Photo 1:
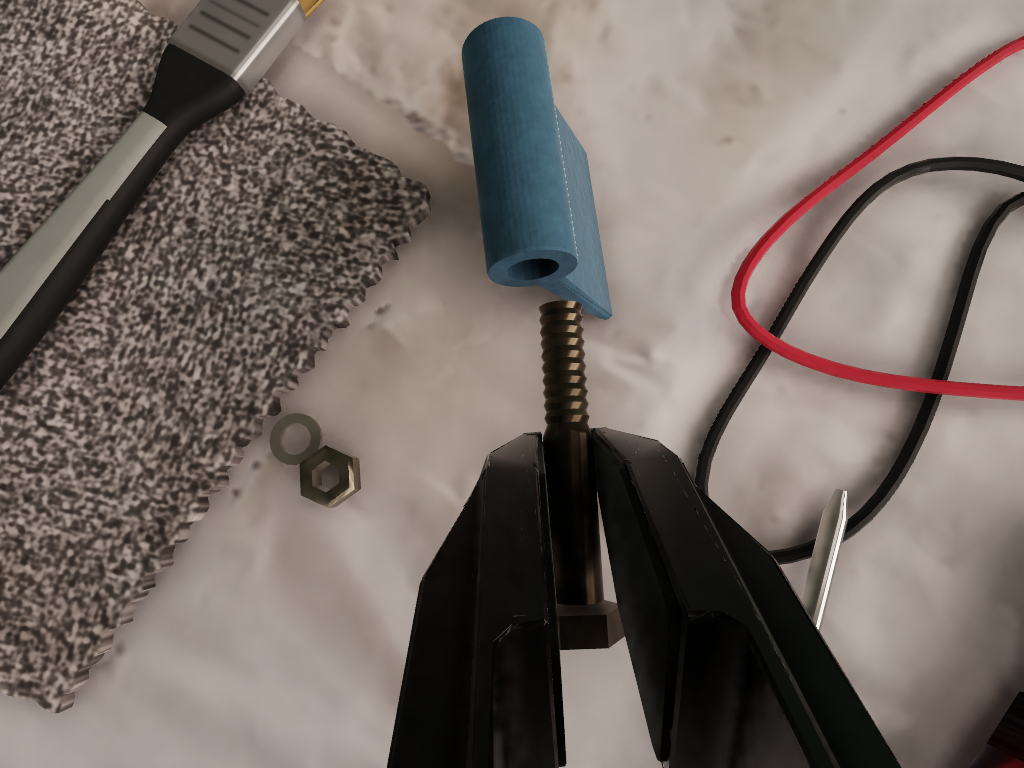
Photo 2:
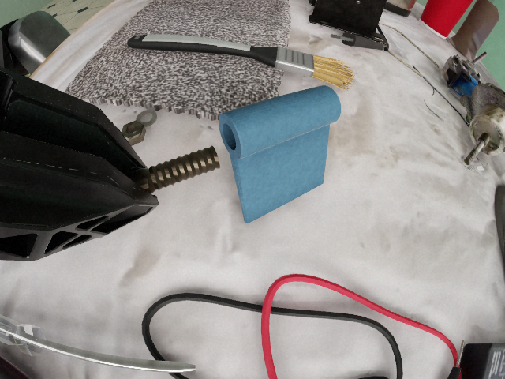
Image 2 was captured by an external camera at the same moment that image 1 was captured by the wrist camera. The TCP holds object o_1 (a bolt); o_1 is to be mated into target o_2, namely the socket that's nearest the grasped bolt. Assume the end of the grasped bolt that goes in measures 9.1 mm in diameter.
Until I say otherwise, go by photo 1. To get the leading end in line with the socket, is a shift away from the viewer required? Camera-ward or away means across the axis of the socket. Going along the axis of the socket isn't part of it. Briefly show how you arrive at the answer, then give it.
Photo 1: leading end at [560, 307], socket at [532, 269]
Photo 2: leading end at [215, 157], socket at [229, 136]
Let g be the gap along the axis, d the offset away from photo 1's camera, and s the offset to the right in photo 1
s ≈ 4.2 mm
In photo 1 it looks 7.8 mm out along the axis: 0.93 g + 0.38 d - 0.01 s = 7.8
In photo 2 it looks 4.8 mm across the axis (down is positive): 0.64 d + 0.77 s = 4.8
Solving: g = 7.4 mm, d = 2.4 mm
So: No

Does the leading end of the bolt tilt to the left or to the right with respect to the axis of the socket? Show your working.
Leading end at [560, 307]
50 mm back along its center line: [576, 582]
If it were straight, that would be at [599, 580]
The difference has a component of 22.5 px to the left
At about 5.77 px/mm, that's 22.5 / 5.77 = 3.9 mm
Its tail end leans asin(3.9 / 50) = 4° that way, so its leading end points to the right
So: Right

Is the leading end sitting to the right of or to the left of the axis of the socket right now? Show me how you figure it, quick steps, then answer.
Leading end at [560, 307], socket at [532, 269]
Gap along the axis ≈ 7.4 mm
Pushed straight in, it lands at [555, 271]
Its miss has a component of 21.9 px to the right
Scale that way ≈ 5.24 px/mm
Offset = 21.9 / 5.24 = 4.2 mm
So: Right
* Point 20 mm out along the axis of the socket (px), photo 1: [546, 372]
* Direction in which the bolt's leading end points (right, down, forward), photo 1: [-0.04, -0.98, 0.18]
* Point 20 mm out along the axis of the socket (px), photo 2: [175, 157]
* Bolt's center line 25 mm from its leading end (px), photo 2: [145, 182]
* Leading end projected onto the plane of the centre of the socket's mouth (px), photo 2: [234, 149]

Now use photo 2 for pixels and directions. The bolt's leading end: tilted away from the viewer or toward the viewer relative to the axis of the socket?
Toward
